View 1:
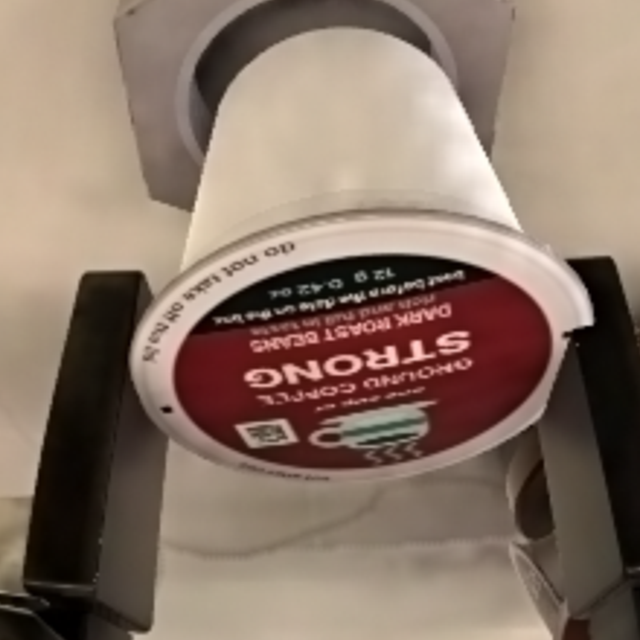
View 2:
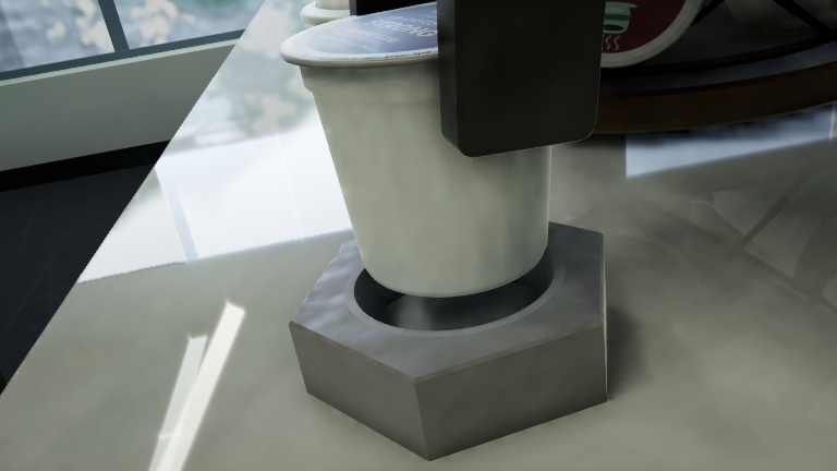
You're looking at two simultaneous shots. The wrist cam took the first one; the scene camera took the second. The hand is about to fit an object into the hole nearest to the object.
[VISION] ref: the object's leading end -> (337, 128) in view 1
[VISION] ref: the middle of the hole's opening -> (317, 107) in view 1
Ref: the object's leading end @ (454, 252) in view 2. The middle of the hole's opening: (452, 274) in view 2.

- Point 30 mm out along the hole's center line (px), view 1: (335, 251)
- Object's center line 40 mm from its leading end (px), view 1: (363, 350)
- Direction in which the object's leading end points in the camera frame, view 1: [-0.11, -0.68, 0.72]
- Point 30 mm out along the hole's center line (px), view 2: (430, 128)
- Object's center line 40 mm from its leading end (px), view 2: (429, 49)
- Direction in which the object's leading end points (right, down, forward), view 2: [0.13, 0.89, 0.44]
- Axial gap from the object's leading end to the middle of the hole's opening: 3.3 mm
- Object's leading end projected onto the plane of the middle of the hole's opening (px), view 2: (456, 266)
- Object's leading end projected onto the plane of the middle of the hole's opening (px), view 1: (335, 116)

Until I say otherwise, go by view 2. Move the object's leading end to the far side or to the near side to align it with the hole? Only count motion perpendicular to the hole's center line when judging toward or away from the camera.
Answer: Near side

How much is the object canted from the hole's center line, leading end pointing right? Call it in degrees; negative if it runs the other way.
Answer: -1

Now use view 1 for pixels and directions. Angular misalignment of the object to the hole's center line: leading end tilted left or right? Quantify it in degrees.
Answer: Right, 1°
